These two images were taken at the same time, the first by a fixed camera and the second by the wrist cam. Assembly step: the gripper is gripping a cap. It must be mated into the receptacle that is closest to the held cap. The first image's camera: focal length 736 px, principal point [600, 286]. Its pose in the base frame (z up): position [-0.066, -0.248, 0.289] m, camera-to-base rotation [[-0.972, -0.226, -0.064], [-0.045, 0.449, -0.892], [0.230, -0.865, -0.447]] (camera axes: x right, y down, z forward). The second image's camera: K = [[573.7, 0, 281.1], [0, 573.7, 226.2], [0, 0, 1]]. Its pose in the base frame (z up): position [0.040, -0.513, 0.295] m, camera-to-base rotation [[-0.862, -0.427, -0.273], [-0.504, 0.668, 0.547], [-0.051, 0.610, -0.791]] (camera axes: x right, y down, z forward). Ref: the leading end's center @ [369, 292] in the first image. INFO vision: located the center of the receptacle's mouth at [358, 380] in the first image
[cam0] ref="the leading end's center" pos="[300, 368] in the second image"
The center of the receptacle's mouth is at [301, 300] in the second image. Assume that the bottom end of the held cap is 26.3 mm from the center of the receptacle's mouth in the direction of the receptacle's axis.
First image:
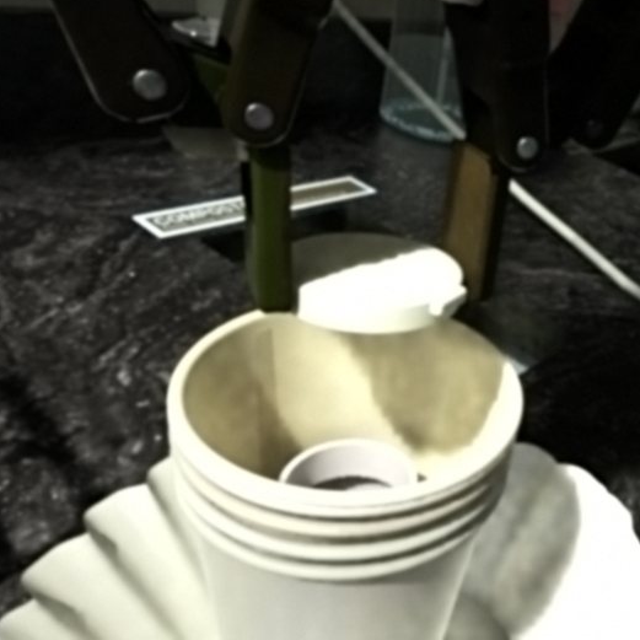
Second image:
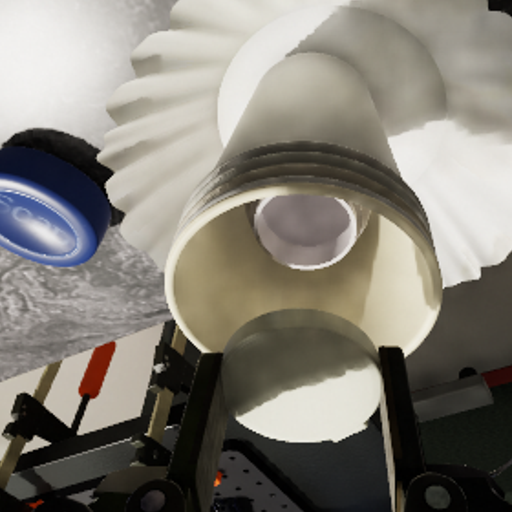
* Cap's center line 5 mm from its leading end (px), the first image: [371, 273]
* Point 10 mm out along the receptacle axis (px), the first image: [362, 349]
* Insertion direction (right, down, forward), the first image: [-0.23, 0.86, 0.45]
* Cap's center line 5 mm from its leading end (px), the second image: [300, 382]
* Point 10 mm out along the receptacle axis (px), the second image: [300, 324]
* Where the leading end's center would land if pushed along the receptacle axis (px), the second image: [302, 300]
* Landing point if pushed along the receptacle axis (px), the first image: [360, 380]
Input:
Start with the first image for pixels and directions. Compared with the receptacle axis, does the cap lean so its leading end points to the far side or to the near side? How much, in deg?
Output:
Near side, 6°
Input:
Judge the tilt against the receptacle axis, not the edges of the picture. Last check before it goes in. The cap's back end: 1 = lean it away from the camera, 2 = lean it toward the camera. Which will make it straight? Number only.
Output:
2
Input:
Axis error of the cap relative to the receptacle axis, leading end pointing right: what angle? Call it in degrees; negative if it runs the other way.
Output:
+1
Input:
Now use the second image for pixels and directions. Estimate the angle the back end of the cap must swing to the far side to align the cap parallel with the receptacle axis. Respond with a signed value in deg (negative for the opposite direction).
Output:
+6
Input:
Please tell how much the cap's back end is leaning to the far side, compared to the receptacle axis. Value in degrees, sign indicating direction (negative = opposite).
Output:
-6
